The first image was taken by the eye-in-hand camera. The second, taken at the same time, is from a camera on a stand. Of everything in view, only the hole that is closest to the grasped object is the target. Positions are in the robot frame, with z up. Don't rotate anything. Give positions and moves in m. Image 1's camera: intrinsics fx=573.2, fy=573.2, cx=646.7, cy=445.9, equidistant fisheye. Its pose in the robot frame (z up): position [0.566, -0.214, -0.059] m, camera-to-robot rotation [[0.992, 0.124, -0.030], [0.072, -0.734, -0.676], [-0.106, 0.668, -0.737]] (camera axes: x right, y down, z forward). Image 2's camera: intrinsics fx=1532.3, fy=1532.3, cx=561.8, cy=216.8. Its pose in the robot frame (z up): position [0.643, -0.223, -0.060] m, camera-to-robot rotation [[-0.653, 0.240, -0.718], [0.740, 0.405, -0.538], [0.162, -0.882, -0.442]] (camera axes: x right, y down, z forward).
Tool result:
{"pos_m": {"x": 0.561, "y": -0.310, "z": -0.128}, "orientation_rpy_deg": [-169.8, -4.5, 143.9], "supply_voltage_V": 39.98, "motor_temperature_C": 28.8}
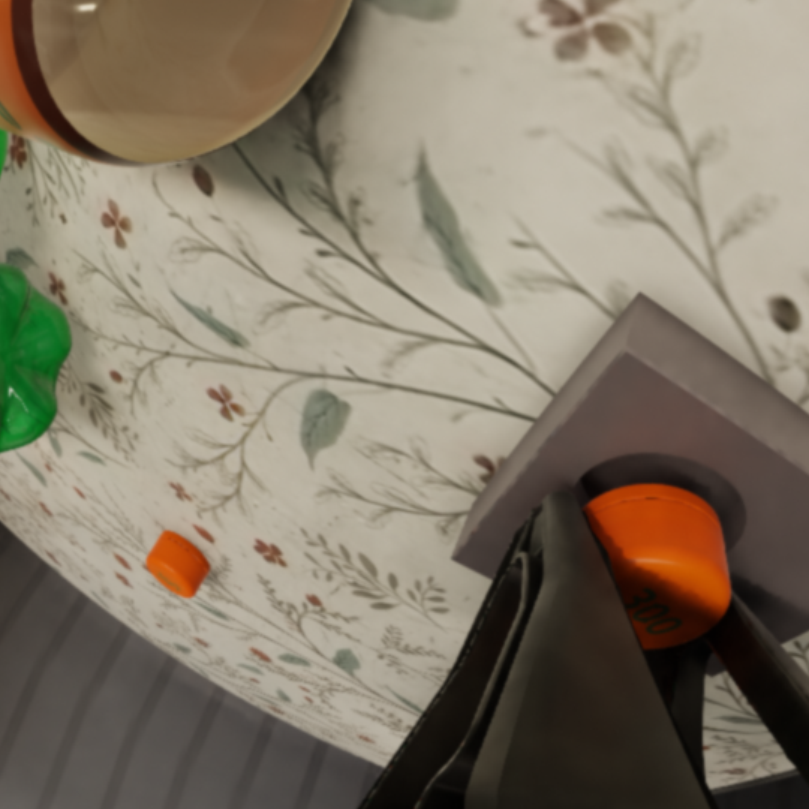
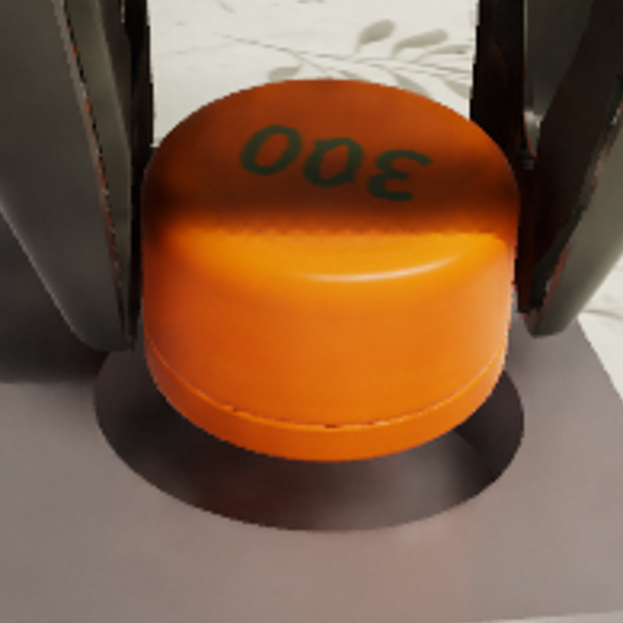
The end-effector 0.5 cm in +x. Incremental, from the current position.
{"x": 0.005, "y": 0.000, "z": 0.000}

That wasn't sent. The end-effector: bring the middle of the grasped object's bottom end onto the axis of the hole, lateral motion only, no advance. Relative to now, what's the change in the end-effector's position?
{"x": 0.002, "y": 0.001, "z": 0.000}
